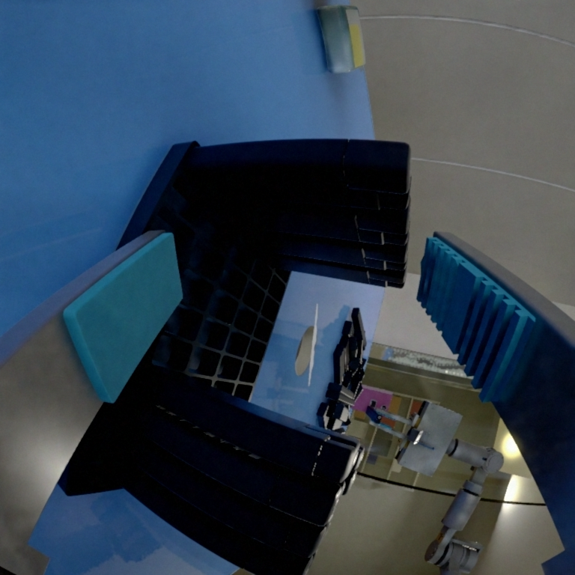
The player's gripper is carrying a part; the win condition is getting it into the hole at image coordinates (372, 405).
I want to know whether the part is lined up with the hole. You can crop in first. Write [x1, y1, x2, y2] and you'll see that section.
[330, 350, 430, 450]
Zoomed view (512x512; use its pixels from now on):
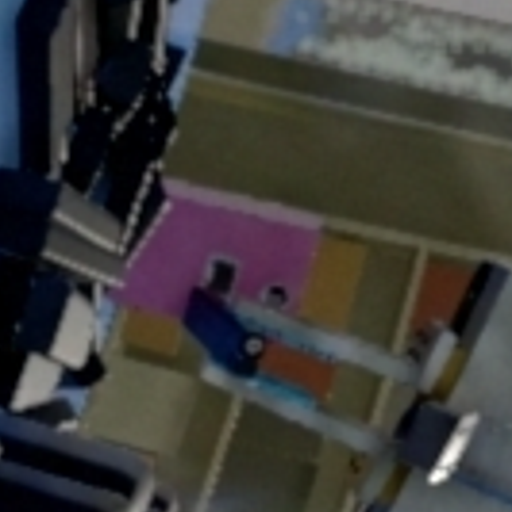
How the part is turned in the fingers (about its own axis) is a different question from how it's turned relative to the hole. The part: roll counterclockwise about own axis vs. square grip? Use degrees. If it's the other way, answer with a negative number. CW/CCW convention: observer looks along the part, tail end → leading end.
10
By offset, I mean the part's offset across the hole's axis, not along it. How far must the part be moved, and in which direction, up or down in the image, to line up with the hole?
10.0 mm up
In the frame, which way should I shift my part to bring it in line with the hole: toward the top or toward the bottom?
top
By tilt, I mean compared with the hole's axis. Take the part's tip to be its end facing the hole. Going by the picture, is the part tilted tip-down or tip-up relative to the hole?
tip-up
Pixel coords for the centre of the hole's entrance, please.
(218, 283)
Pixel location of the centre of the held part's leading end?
(196, 307)
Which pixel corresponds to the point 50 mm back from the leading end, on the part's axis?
(229, 337)
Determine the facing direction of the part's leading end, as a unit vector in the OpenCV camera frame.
[-0.01, 0.14, 0.99]
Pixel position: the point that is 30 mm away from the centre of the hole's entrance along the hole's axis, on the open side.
(211, 297)
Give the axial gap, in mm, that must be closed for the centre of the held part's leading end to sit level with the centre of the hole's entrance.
Unclear from nearly end-on: probably 0 to 22 mm. A side view would help.
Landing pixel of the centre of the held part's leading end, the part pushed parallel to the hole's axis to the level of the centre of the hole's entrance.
(198, 305)
